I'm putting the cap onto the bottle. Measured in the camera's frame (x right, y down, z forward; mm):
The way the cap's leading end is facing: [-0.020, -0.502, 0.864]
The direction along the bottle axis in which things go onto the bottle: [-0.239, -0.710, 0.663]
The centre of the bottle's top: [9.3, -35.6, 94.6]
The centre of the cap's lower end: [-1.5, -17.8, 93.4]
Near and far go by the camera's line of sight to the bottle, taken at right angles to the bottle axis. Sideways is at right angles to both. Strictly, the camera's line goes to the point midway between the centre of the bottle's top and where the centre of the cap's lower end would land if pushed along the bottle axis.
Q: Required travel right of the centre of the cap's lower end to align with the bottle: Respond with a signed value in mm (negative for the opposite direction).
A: 17.3
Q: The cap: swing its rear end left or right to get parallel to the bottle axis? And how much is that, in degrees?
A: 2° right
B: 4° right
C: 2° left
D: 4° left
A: B
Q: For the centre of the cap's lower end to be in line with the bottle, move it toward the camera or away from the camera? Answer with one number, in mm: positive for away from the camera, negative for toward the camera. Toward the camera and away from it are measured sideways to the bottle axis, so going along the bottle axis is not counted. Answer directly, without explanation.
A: -4.3
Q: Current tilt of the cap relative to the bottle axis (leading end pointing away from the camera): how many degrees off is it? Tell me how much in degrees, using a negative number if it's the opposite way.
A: 21
